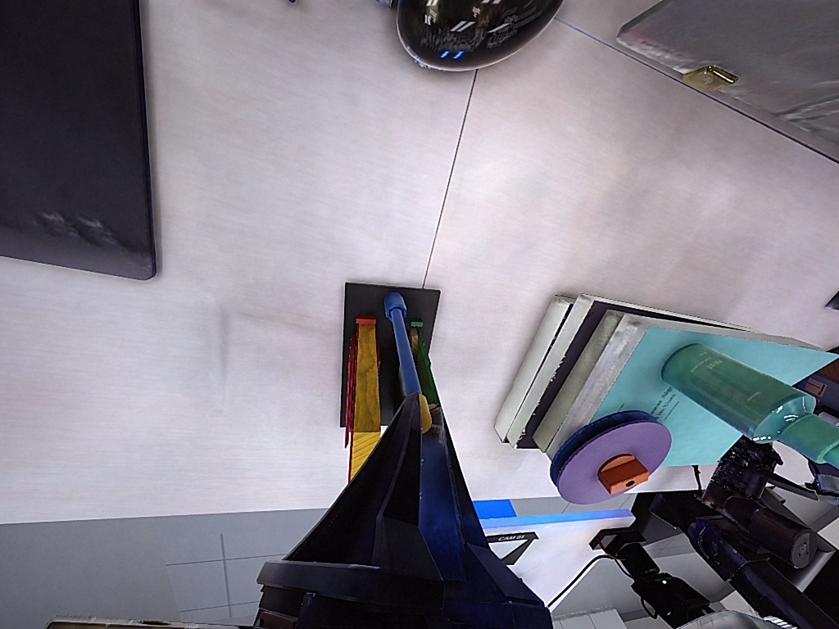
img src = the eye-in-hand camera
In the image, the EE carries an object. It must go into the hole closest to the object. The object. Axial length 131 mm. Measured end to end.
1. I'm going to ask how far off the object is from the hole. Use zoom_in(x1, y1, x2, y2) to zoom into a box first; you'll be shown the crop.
zoom_in(350, 270, 450, 370)
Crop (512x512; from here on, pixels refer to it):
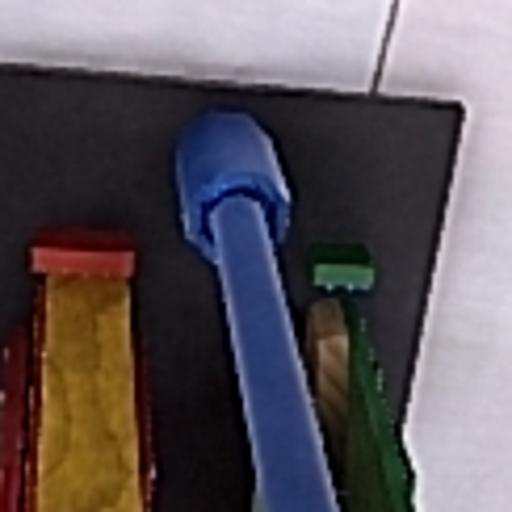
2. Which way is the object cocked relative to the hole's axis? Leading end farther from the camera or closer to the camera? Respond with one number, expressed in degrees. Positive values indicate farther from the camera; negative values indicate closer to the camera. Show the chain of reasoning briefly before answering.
If it were straight, the object would be seen about 26° from end-on
It's seen about 27° from end-on
Its rear end leans 27 - 26 = 1° farther from the camera, so its leading end points closer to the camera
=> -1
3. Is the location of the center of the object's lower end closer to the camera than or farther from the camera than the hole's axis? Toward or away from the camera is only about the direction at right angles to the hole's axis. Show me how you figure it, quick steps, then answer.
Leading end at [235, 211], hole at [238, 219]
Gap along the axis ≈ 0.3 mm
Pushed straight in, it lands at [235, 210]
Its miss has a component of 9.1 px closer to the camera
Scale that way ≈ 5.04 px/mm
Offset = 9.1 / 5.04 = 1.8 mm
=> Closer
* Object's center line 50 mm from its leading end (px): [268, 361]
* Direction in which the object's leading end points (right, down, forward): [-0.17, -0.45, 0.88]
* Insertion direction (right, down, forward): [-0.18, -0.43, 0.88]
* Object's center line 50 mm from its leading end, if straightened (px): [269, 356]
